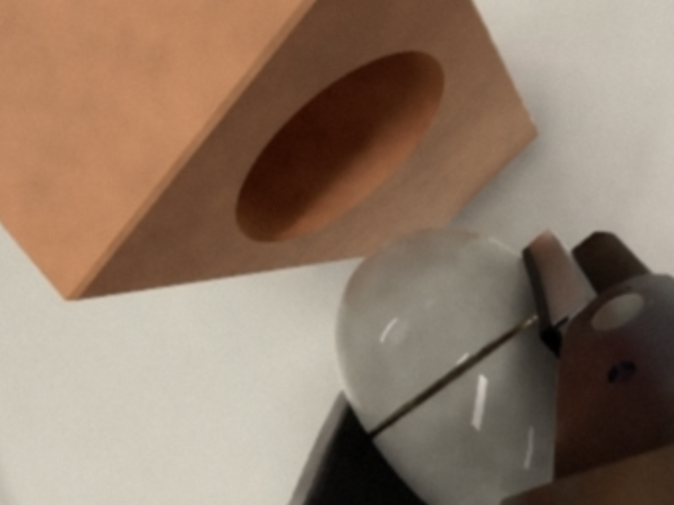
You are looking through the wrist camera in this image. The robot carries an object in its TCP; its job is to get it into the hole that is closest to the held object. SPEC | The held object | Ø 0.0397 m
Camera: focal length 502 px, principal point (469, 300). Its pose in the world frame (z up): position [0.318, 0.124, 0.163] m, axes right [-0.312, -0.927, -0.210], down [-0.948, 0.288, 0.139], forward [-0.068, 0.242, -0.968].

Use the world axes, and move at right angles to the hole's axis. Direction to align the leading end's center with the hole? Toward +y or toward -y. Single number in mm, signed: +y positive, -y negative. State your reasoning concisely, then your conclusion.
Move to the right ≈ 6.0 mm, along [0.39, -0.88, -0.28]
Move away from the viewer ≈ -10.3 mm, along [-0.11, 0.25, -0.96]
y: 6.0 × -0.88 + -10.3 × 0.25 = -7.9 mm
=> -7.9
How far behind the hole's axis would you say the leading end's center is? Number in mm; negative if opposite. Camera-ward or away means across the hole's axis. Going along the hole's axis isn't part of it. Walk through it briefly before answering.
Leading end at (381, 249), hole at (348, 157)
Gap along the axis ≈ 12.3 mm
Pushed straight in, it lands at (337, 198)
Its miss has a component of 23.3 px away from the viewer
Scale that way ≈ 2.26 px/mm
Offset = 23.3 / 2.26 = 10.3 mm
=> +10.3
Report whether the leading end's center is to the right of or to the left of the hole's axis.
left
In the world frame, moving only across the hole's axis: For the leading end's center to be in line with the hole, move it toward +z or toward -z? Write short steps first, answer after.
Move to the right ≈ 6.0 mm, along [0.39, -0.88, -0.28]
Move away from the viewer ≈ -10.3 mm, along [-0.11, 0.25, -0.96]
z: 6.0 × -0.28 + -10.3 × -0.96 = 8.2 mm
=> +z
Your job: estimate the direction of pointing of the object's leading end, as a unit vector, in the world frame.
[0.94, 0.34, -0.08]
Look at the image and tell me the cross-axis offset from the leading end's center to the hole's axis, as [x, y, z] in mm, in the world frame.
[3.5, -7.9, 8.2]
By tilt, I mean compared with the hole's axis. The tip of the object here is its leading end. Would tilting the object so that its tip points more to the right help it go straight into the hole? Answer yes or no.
no
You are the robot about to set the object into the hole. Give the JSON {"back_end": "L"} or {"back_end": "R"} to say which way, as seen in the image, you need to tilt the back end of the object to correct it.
{"back_end": "R"}
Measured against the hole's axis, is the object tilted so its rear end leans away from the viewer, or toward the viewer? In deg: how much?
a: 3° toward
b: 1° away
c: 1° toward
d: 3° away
a
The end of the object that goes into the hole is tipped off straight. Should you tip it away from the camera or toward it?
toward
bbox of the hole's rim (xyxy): [236, 52, 443, 242]
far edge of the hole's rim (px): (373, 190)
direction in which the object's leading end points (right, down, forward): [-0.59, -0.80, 0.10]
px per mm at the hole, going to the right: 6.3
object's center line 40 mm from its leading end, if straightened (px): (530, 419)
